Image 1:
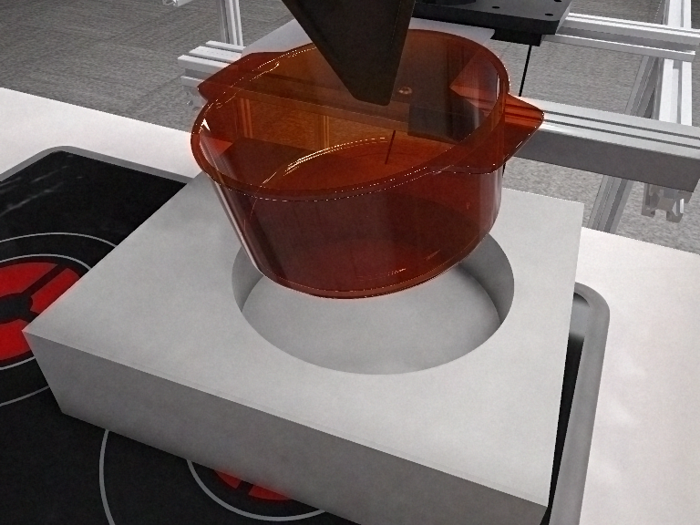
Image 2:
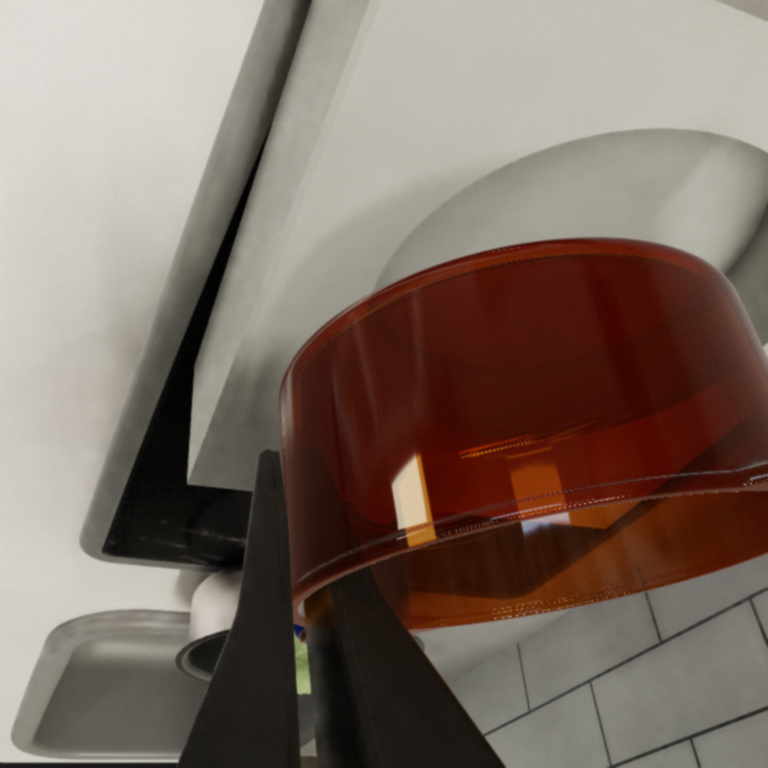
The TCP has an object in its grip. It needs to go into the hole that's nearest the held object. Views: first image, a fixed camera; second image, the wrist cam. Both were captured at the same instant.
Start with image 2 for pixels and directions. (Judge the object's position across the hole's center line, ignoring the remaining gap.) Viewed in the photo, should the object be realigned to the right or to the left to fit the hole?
Right
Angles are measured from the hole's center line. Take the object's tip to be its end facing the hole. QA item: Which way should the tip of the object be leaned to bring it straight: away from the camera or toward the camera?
The tip should be leaned 12° away from the camera.
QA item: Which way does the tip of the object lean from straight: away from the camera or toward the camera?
The tip leans 12° toward the camera.
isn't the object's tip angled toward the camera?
yes
